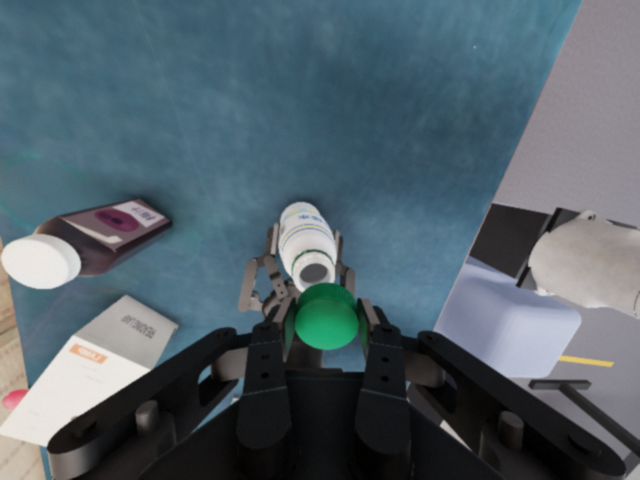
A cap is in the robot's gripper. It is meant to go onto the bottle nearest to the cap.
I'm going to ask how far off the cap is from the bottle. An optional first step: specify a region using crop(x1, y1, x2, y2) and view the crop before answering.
crop(250, 250, 380, 380)
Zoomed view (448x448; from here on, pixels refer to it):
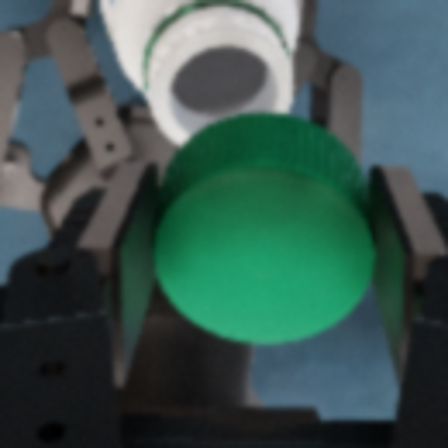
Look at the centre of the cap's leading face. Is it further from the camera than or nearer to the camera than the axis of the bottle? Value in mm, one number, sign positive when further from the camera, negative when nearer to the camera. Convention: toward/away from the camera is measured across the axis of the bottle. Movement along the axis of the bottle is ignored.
6.8
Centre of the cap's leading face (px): (263, 201)
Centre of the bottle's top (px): (223, 95)
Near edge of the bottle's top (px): (206, 32)
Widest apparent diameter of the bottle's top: 144 px
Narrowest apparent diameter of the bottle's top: 126 px
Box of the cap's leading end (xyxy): [159, 110, 368, 284]
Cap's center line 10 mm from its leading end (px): (263, 235)
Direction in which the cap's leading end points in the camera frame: [0.03, -0.35, 0.94]
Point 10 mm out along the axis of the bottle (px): (229, 117)
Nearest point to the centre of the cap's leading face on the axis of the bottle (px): (244, 177)
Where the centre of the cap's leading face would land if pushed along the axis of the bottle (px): (240, 117)
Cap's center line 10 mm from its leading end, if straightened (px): (272, 233)
